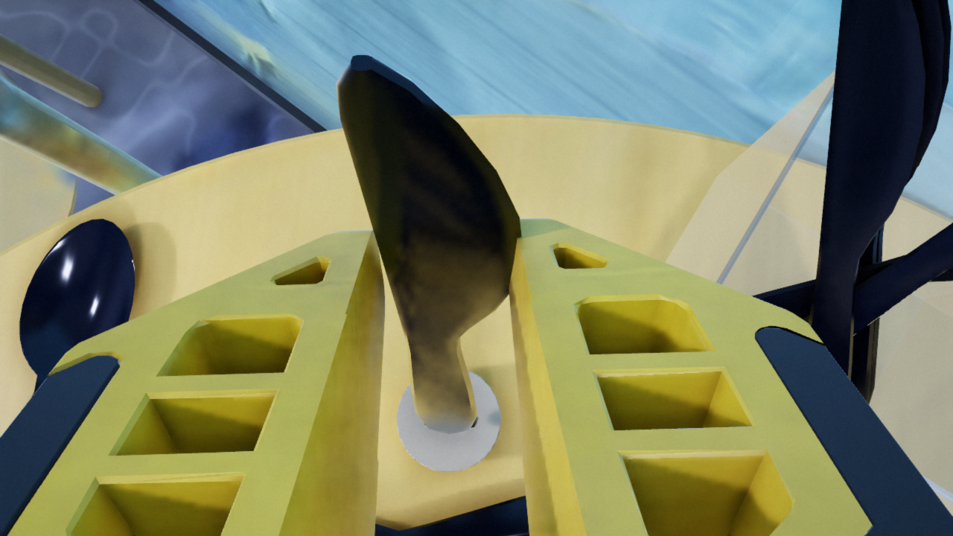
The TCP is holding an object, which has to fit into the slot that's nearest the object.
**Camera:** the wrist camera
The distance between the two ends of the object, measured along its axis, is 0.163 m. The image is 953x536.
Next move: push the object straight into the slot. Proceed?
No. Tilt the object's tail end 11° down in the image, pivoting on its leading end. Shift the object 2.1 mm up in the image. Then guide it straight in.
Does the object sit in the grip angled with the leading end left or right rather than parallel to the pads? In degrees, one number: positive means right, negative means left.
-2
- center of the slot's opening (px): [448, 418]
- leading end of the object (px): [448, 428]
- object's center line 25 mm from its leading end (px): [448, 409]
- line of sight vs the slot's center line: 2°
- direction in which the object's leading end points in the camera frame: [-0.02, 0.34, 0.94]
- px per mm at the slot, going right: 3.8
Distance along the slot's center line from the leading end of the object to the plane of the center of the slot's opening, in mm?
Hard to tell from nearly end-on: about 0 to 21 mm. A look from the side would settle it.
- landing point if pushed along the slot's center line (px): [450, 427]
